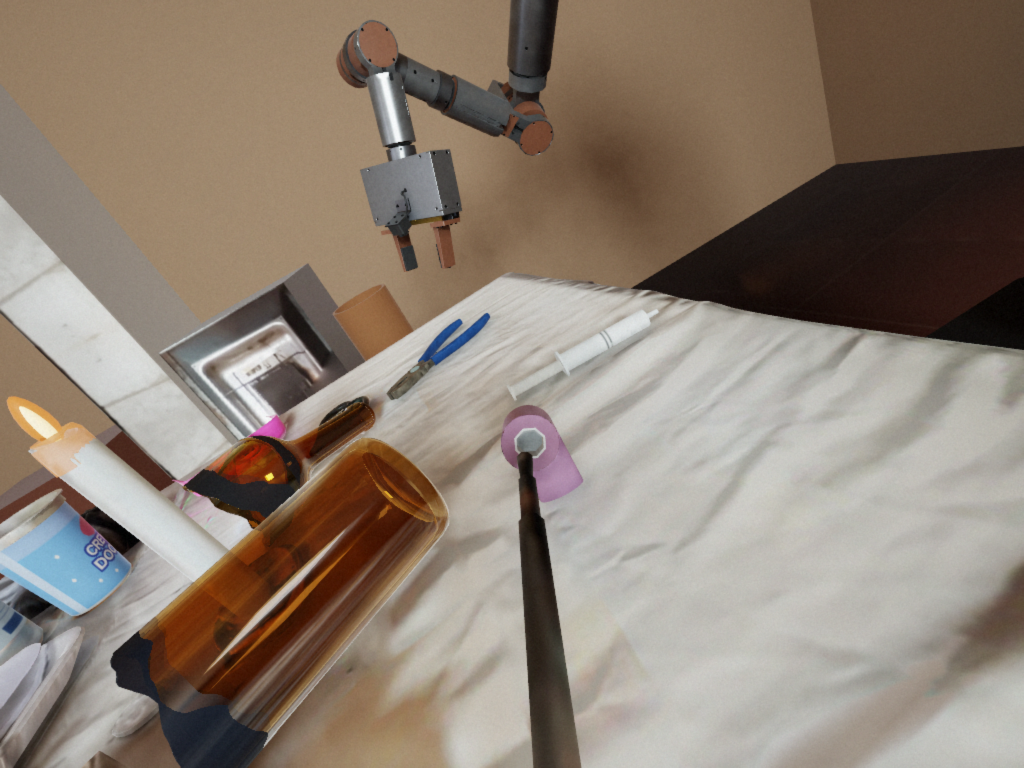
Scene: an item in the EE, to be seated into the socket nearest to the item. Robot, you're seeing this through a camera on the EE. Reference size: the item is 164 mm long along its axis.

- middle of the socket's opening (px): (530, 443)
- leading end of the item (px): (524, 457)

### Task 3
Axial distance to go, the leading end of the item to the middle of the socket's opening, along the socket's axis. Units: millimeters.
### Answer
Unclear when looking along the axis: roughly 18 to 41 mm. A look from the side would settle it.
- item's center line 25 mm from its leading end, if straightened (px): (526, 474)
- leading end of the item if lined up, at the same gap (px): (532, 456)
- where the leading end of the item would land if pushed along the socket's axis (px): (523, 444)

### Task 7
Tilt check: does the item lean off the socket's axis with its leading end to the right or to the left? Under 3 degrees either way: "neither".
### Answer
neither

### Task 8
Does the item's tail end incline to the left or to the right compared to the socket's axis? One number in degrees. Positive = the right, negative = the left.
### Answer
1.4

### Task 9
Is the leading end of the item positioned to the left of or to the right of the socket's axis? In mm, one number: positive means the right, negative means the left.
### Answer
-3.2

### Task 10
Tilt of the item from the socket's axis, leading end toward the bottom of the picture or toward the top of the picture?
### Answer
up

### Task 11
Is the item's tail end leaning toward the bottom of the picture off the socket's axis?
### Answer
yes
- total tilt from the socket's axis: 12.7 degrees
